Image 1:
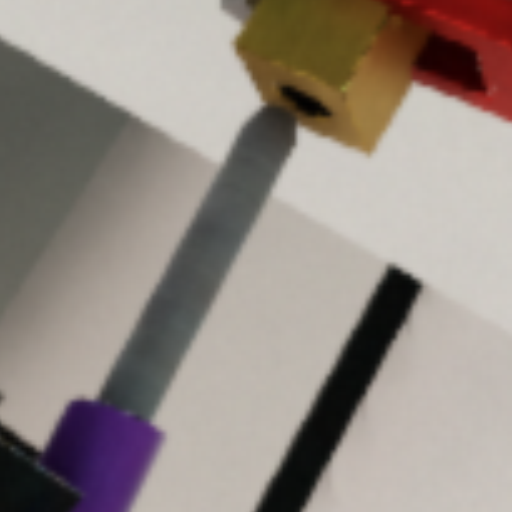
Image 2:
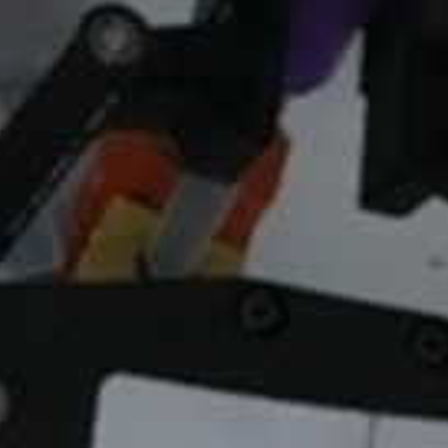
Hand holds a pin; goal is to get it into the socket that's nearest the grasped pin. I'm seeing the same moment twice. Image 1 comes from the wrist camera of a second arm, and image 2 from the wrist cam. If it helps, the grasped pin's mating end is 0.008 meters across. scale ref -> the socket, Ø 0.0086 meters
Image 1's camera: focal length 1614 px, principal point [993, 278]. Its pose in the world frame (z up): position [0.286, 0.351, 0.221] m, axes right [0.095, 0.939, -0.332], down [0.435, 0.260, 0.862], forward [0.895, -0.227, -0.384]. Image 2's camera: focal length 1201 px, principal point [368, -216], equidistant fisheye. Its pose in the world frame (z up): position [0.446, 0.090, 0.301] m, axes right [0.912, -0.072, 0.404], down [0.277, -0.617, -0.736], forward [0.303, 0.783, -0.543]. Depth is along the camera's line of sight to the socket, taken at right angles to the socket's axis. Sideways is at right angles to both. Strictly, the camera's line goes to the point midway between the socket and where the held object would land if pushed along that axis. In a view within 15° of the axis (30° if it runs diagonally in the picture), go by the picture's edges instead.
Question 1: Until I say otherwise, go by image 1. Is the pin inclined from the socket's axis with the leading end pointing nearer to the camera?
No
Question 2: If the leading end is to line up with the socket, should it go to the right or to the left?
Right
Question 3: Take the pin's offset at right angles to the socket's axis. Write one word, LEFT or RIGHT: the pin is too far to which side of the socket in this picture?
LEFT
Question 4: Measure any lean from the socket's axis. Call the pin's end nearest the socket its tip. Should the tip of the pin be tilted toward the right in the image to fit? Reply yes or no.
yes
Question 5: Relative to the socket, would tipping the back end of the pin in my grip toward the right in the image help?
No
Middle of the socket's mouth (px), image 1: [303, 102]
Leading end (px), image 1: [281, 111]
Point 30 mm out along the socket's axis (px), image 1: [205, 267]
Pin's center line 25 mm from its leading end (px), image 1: [207, 251]
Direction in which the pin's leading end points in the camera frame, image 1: [0.27, -0.88, 0.40]
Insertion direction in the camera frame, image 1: [0.33, -0.86, 0.38]
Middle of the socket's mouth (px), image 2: [164, 268]
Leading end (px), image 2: [163, 268]
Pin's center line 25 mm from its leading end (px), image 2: [212, 179]
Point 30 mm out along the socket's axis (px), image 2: [225, 171]
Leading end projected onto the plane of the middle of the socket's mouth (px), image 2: [158, 277]
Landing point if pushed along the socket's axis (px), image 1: [291, 96]
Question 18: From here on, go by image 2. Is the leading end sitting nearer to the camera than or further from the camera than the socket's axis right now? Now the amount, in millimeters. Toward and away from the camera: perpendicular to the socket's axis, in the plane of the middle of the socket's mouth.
2.1 mm nearer
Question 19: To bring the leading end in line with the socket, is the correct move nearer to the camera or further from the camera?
Further
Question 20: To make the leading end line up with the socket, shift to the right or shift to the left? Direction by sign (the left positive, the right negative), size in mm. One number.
-0.2
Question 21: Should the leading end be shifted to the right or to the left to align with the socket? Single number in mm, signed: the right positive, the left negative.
0.2
